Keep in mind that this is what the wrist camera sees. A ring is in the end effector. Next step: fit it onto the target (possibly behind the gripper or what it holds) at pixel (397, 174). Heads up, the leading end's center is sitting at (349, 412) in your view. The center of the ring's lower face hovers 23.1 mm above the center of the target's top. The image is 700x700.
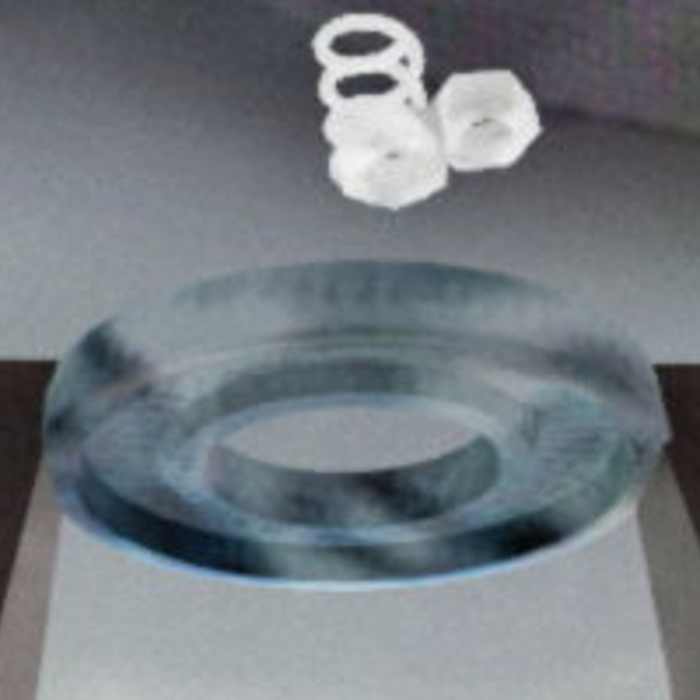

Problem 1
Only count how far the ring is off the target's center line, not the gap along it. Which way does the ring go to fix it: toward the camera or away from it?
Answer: Toward the camera, 1 mm.
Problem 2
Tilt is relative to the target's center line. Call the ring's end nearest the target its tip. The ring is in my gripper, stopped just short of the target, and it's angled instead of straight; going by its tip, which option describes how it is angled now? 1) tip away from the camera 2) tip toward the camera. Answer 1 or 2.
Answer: 2
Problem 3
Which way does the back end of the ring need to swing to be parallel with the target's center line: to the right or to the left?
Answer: right
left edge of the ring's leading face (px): (51, 429)
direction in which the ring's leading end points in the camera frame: [0.00, -0.84, 0.55]
